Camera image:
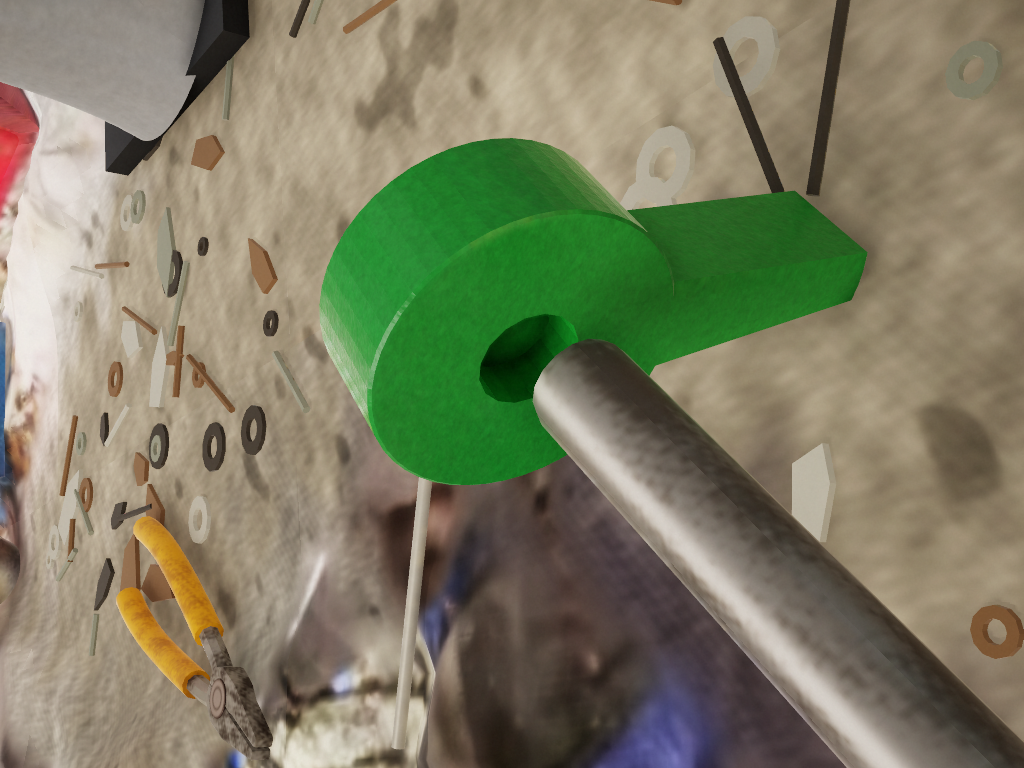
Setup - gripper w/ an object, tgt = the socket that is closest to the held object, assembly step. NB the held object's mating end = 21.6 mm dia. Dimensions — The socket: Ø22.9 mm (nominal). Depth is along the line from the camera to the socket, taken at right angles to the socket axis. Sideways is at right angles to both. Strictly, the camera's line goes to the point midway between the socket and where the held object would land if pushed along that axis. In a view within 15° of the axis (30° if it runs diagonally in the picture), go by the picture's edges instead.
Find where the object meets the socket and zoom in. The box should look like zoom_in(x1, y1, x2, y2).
zoom_in(340, 228, 880, 768)
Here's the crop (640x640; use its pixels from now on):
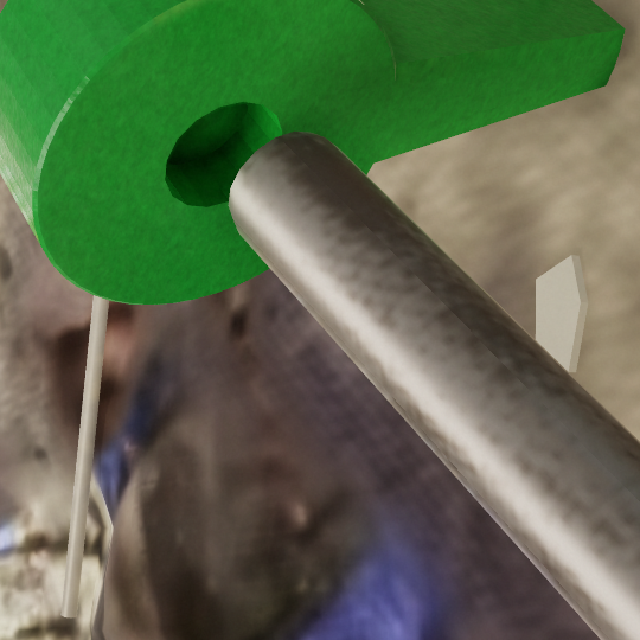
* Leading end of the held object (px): (277, 179)
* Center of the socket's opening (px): (224, 155)
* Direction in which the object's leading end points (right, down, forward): [-0.53, -0.59, 0.61]
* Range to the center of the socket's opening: 24.6 cm
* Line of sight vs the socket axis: 48 deg
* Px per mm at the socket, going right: 5.7
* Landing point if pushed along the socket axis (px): (241, 132)
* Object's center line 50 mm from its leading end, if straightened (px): (440, 389)

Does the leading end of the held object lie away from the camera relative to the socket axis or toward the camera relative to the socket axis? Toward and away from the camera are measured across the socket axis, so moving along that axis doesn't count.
Toward

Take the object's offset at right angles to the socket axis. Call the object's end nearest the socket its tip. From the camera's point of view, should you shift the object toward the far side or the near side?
The far side

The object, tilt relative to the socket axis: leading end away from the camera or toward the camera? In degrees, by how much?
Toward, 3 deg

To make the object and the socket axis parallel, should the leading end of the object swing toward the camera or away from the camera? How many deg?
Away, 3 deg

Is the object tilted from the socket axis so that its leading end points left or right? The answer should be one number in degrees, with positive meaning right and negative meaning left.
-5
